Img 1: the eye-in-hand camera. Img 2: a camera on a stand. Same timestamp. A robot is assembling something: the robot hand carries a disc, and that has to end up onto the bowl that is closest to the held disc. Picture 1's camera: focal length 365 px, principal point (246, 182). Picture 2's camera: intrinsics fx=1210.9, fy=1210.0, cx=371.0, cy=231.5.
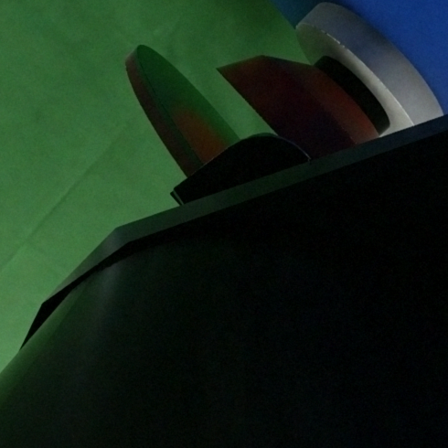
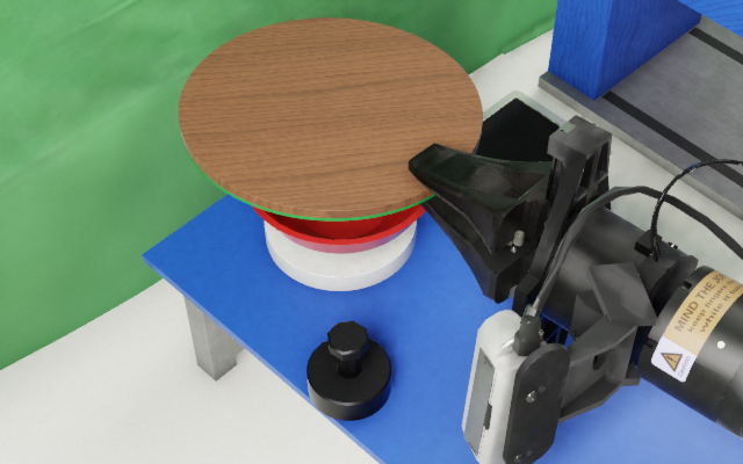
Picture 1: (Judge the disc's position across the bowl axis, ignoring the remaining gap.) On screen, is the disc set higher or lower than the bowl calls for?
higher

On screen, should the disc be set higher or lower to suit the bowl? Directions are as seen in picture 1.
lower

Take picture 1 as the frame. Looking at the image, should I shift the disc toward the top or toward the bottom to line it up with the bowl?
Shift it toward the bottom of the image.

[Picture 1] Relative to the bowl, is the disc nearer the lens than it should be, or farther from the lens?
Farther

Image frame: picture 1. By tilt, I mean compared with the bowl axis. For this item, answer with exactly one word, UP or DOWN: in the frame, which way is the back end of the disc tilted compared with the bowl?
UP
